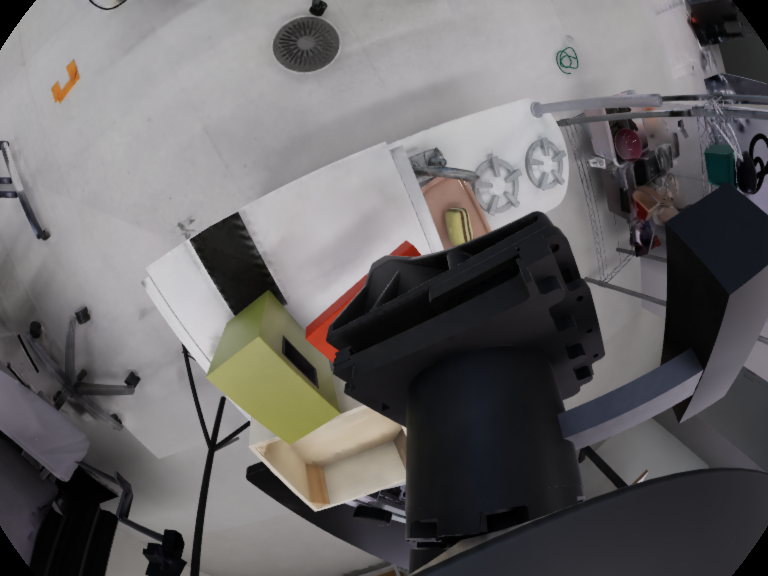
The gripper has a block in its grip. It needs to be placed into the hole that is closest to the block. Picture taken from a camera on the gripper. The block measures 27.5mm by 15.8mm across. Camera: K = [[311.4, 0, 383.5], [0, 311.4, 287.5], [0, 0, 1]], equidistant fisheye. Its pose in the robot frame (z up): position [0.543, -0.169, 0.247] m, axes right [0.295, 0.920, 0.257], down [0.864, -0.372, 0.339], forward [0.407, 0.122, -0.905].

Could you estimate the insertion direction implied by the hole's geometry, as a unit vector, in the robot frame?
[0.26, -0.97, 0.00]

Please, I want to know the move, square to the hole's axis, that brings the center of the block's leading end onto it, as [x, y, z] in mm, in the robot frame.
[2.9, 0.8, -2.3]

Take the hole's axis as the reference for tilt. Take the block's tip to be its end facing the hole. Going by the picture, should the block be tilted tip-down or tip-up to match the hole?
tip-up

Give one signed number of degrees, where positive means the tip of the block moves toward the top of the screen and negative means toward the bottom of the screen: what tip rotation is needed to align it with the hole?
5.0

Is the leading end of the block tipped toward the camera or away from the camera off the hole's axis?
away

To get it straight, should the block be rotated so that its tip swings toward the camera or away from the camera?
Toward the camera

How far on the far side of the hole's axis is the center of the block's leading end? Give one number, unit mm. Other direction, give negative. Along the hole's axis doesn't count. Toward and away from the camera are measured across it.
-3.4

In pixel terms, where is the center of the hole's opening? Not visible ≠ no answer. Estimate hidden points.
(300, 361)

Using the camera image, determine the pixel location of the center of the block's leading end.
(319, 345)

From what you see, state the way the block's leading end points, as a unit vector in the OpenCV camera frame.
[-0.76, 0.65, 0.07]

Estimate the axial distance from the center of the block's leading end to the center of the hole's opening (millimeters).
19.3 mm

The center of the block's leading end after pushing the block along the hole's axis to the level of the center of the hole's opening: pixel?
(297, 361)

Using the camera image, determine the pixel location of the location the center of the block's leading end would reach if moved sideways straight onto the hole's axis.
(321, 347)
